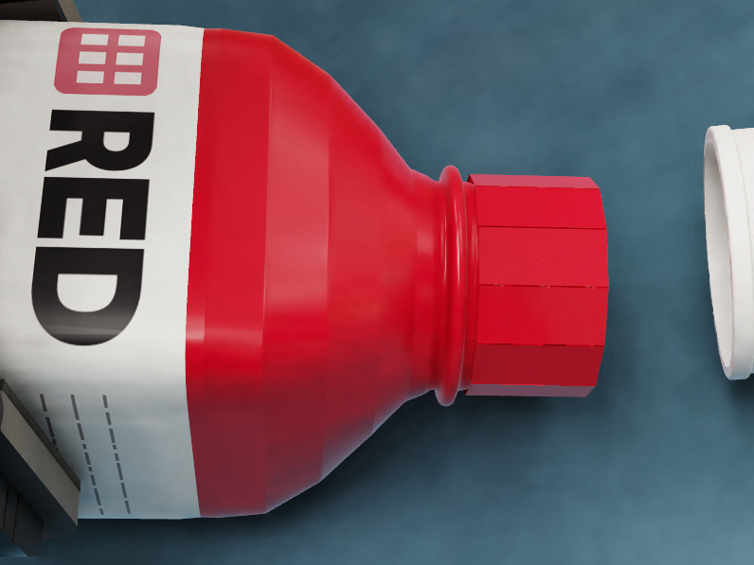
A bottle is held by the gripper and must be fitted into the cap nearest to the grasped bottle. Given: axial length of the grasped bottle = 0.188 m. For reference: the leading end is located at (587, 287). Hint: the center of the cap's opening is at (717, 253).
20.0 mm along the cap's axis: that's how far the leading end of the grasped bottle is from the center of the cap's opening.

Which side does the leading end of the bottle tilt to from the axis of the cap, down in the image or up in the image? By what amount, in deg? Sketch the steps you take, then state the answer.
Leading end at (587, 287)
50 mm back along its center line: (257, 280)
If it were straight, that would be at (264, 312)
The difference has a component of 31.5 px up in the image
At about 6.55 px/mm, that's 31.5 / 6.55 = 4.8 mm
Its back end leans asin(4.8 / 50) = 6° that way, so its leading end points down in the image
=> Down, 6°
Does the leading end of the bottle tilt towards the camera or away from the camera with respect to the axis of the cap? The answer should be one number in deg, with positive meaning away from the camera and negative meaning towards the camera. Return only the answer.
10
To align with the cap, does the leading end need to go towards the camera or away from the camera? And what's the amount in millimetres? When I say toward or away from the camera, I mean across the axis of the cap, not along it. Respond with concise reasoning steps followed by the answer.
Leading end at (587, 287), cap at (717, 253)
Gap along the axis ≈ 20.0 mm
Pushed straight in, it lands at (720, 276)
Its miss has a component of 1.2 px towards the camera
Scale that way ≈ 0.62 px/mm
Offset = 1.2 / 0.62 = 1.9 mm
=> Away, 1.9 mm
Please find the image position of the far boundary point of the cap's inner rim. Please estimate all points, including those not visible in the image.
(707, 255)
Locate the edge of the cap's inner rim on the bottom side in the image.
(726, 368)
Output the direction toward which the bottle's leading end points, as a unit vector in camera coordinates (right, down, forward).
[1.00, 0.02, 0.07]
